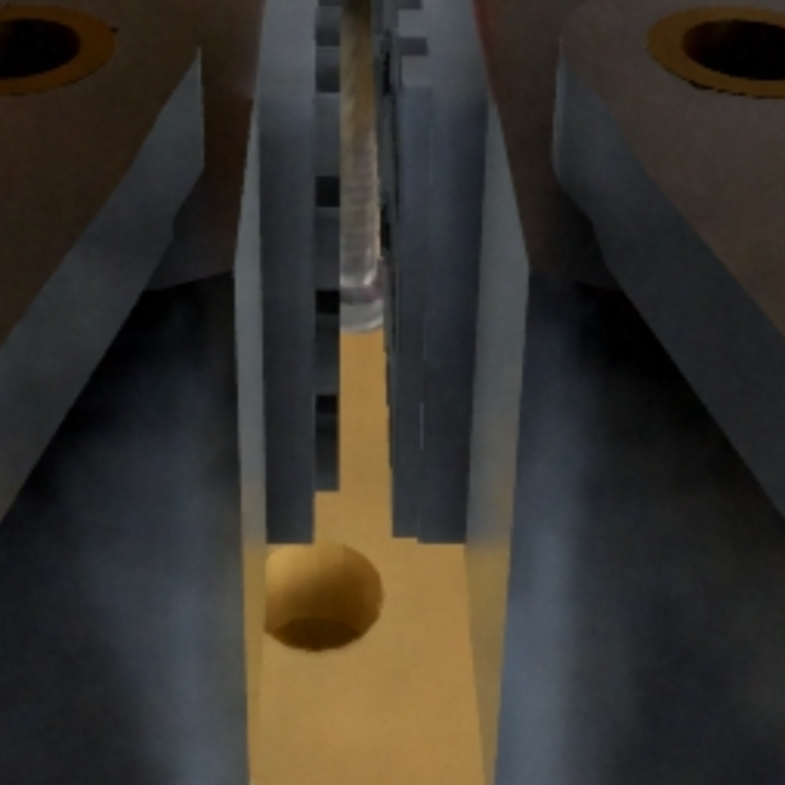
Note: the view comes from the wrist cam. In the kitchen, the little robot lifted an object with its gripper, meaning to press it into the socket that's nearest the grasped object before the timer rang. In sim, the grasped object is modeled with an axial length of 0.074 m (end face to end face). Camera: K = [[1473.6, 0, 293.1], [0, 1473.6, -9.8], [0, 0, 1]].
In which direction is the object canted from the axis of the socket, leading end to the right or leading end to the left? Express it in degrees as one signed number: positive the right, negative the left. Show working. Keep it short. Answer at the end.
Leading end at (353, 317)
20 mm back along its center line: (355, 93)
If it were straight, that would be at (361, 111)
The difference has a component of 6.0 px to the left
At about 13.46 px/mm, that's 6.0 / 13.46 = 0.4 mm
Its back end leans asin(0.4 / 20) = 1° that way, so its leading end points to the right
So: 1
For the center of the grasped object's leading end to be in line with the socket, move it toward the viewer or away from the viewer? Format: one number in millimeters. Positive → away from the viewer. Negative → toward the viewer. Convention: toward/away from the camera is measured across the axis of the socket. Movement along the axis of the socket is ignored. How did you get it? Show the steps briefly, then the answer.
Leading end at (353, 317), socket at (317, 594)
Gap along the axis ≈ 38.2 mm
Pushed straight in, it lands at (341, 630)
Its miss has a component of 34.9 px toward the viewer
Scale that way ≈ 9.11 px/mm
Offset = 34.9 / 9.11 = 3.8 mm
So: 3.8
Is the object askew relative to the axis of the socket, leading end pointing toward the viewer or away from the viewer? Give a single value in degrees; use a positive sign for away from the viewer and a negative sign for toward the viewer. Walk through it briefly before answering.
If it were straight, the object would be seen about 48° from end-on
It's seen about 55° from end-on
Its back end leans 55 - 48 = 7° away from the viewer, so its leading end points toward the viewer
So: -7
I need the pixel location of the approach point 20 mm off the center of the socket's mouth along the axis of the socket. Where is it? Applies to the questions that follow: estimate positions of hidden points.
(321, 443)
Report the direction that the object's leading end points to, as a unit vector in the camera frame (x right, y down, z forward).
[0.01, 0.93, 0.38]
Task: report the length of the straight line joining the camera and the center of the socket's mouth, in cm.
15.2 cm
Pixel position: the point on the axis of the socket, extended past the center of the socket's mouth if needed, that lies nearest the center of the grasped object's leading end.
(325, 285)
